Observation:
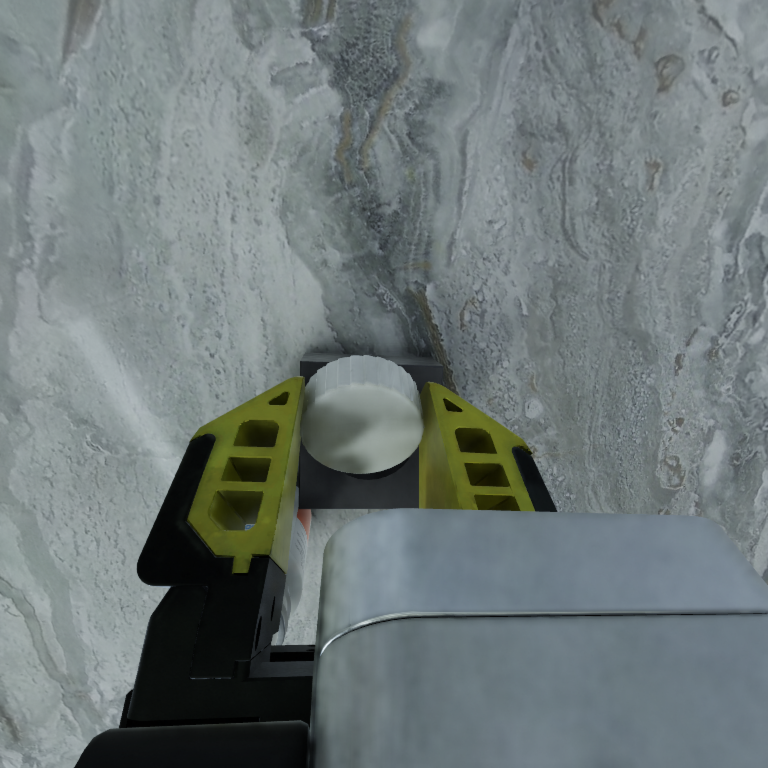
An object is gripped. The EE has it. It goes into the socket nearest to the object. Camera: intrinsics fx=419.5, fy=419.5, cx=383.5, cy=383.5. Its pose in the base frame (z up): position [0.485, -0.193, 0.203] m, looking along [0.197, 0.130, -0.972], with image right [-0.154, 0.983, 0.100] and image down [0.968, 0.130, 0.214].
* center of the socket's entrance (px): (370, 435)
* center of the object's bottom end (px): (361, 403)
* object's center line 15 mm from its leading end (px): (362, 432)
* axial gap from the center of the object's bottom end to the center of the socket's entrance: 32.8 mm
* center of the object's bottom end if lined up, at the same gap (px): (376, 465)
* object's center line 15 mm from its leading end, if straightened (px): (363, 415)
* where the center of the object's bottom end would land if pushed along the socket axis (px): (357, 383)
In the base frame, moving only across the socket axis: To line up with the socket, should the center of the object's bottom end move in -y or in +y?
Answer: +y
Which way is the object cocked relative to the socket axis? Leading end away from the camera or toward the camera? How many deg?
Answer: toward, 24 degrees
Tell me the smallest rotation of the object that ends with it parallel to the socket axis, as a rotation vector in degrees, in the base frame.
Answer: [2, -25, 0]
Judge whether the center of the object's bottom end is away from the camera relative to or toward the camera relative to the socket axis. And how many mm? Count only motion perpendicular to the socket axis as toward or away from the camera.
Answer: toward, 24.4 mm
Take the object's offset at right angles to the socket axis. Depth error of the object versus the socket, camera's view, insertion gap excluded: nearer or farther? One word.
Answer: nearer
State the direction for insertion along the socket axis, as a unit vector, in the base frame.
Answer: [0.00, 0.00, -1.00]
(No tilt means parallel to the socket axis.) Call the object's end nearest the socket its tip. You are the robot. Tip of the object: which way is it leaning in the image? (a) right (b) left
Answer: a
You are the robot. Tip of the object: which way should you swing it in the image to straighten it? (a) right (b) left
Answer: b
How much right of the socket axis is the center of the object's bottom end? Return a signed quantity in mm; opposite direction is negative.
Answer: -0.9
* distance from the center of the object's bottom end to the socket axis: 24.4 mm
